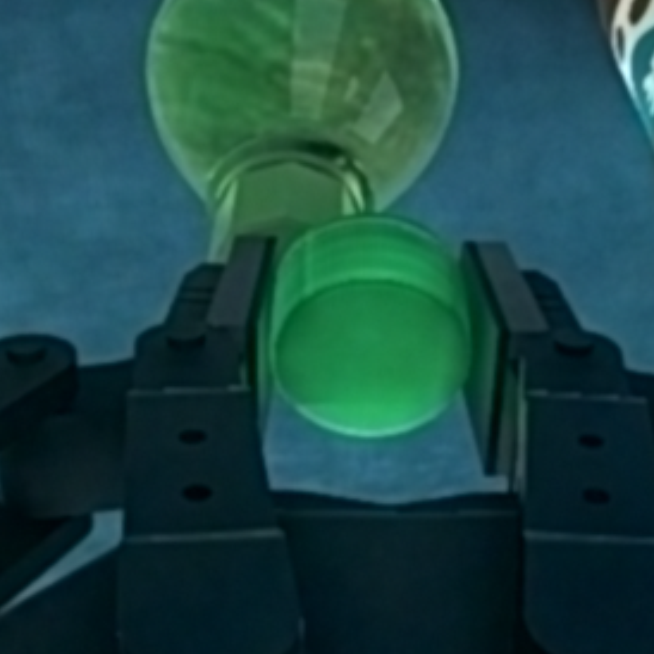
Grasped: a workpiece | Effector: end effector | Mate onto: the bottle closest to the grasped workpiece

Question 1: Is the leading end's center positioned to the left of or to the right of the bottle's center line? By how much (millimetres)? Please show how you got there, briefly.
Leading end at (369, 296), bottle at (283, 275)
Gap along the axis ≈ 4.9 mm
Pushed straight on, it lands at (369, 275)
Its miss has a component of 85.6 px to the right
Scale that way ≈ 6.13 px/mm
Offset = 85.6 / 6.13 = 14.0 mm
Answer: right, 14.0 mm

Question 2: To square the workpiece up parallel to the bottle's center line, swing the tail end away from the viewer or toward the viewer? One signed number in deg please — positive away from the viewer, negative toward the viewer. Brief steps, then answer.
If it were straight, the workpiece would be seen about 44° from end-on
It's seen about 32° from end-on
Its tail end leans 44 - 32 = 12° toward the viewer, so its leading end points away from the viewer
Answer: 12
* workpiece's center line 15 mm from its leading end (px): (370, 350)
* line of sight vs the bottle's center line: 43 degrees
